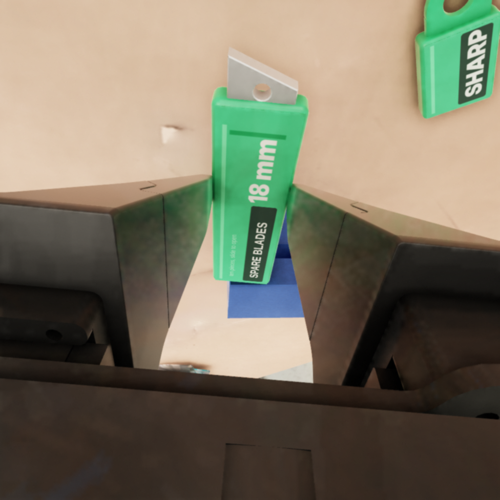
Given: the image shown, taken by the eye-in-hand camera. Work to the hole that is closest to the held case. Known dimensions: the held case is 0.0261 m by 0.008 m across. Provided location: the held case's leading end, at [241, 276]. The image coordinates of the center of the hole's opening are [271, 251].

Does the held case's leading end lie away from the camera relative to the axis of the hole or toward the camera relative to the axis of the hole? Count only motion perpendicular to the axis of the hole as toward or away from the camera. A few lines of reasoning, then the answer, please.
Leading end at [241, 276], hole at [271, 251]
Gap along the axis ≈ 1.1 mm
Pushed straight in, it lands at [241, 277]
Its miss has a component of 31.0 px toward the camera
Scale that way ≈ 1.73 px/mm
Offset = 31.0 / 1.73 = 17.9 mm
Final answer: toward
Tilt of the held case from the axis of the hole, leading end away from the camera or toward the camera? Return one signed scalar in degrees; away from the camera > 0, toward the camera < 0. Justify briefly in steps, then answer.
If it were straight, the held case would be seen about 31° from end-on
It's seen about 31° from end-on
Its tail end leans 31 - 31 = 0°
Final answer: 0
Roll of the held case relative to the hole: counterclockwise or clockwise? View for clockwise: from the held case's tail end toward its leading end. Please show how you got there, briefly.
Across its leading end, its midline runs from [213, 274] to [268, 278]
Matched to the hole, that would run from [213, 276] to [268, 276]
So it's rolled about 6° clockwise
Final answer: clockwise
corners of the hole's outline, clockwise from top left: [243, 243], [296, 244], [298, 258], [244, 258]
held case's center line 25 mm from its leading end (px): [244, 245]
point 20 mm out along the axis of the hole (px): [276, 225]
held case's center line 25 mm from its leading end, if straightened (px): [244, 244]
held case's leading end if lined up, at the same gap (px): [271, 249]
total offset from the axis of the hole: 21.6 mm
